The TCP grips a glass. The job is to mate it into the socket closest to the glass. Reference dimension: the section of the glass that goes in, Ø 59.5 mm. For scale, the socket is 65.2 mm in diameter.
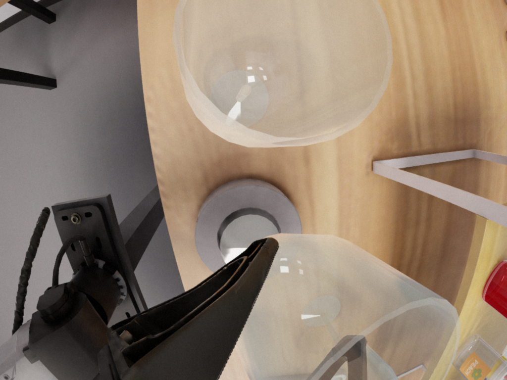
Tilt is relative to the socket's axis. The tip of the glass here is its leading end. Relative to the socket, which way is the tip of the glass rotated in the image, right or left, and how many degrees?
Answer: Left, 7 degrees

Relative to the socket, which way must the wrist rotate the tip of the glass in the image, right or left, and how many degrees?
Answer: Right, 7 degrees

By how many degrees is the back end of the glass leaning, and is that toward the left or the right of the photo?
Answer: 7°, toward the right.

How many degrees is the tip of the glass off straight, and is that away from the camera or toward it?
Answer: 11°, away from the camera

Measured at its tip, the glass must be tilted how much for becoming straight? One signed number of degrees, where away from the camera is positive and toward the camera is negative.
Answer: -11°
